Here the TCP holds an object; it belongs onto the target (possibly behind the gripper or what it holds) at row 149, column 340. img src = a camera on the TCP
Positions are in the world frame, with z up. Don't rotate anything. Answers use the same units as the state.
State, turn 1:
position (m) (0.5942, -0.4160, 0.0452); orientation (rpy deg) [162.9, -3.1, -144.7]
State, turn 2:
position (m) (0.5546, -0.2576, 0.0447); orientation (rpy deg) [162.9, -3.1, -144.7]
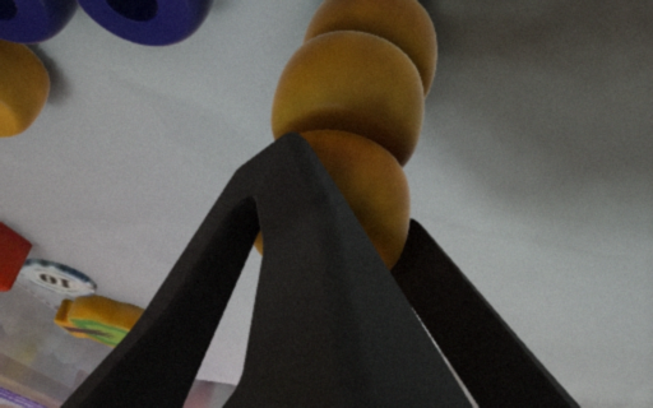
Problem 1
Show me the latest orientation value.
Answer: [162.9, -3.1, -144.7]
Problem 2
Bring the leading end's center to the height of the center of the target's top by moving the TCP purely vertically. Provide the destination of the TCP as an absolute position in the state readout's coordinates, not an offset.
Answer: (0.5546, -0.2576, 0.0436)
